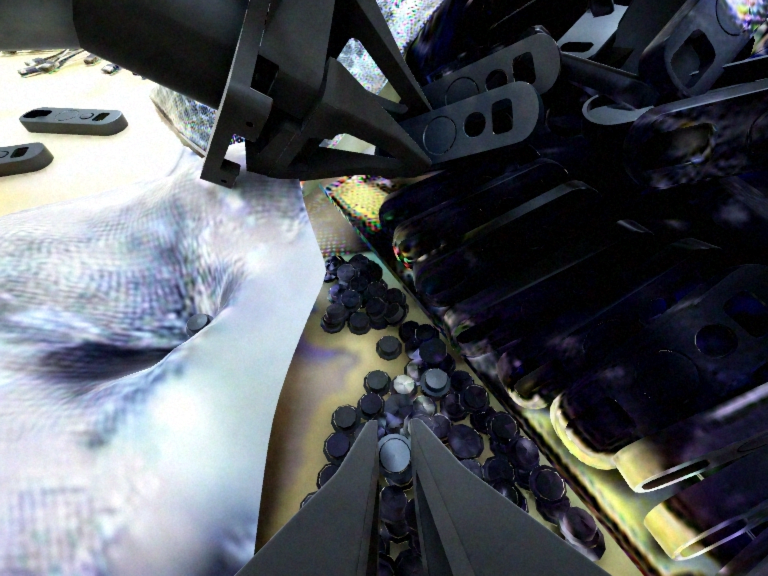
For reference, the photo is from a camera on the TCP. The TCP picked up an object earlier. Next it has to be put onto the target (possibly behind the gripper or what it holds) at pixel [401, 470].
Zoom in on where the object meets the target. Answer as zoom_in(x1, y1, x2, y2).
zoom_in(360, 420, 460, 520)
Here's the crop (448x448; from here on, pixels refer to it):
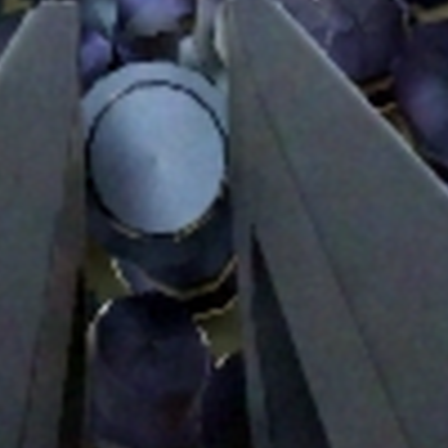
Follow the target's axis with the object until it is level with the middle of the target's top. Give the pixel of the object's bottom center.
[152, 247]
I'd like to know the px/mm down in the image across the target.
12.9
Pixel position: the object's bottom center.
[154, 162]
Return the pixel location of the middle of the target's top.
[184, 224]
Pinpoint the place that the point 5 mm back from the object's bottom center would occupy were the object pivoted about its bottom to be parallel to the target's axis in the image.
[155, 143]
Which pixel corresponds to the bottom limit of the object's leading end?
[156, 268]
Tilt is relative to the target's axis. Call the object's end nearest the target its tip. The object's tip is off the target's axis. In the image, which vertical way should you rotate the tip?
Down
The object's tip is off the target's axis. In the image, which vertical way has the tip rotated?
Up
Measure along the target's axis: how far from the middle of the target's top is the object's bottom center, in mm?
Hard to tell when looking along the axis: roughly 18 to 34 mm. A look from the side would settle it.
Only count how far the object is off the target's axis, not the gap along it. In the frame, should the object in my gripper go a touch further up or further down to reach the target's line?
up
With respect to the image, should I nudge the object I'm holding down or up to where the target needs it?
up
